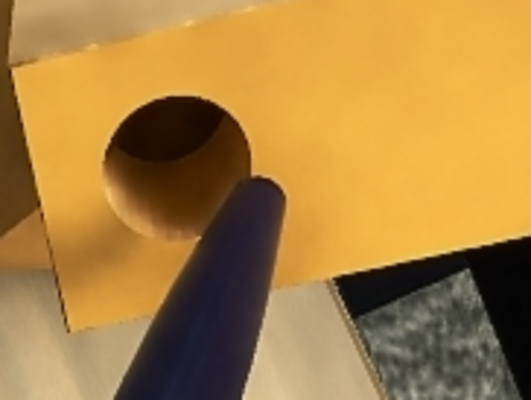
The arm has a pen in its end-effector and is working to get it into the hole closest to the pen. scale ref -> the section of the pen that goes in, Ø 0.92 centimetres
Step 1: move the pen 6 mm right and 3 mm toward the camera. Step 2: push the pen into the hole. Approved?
Not yet. That move goes the wrong way. Tilt the pen's back end 21.2° right and 10.6° toward the camera, pivoting on its leading end. Move the pen 6 mm left and 3 mm toward the camera. Then guide it straight in.
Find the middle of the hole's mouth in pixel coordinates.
(176, 169)
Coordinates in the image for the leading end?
(258, 201)
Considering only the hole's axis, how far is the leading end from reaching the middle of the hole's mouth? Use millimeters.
7 mm
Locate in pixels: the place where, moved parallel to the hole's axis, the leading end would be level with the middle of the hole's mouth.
(250, 176)
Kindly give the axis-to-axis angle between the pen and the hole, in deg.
23.6°
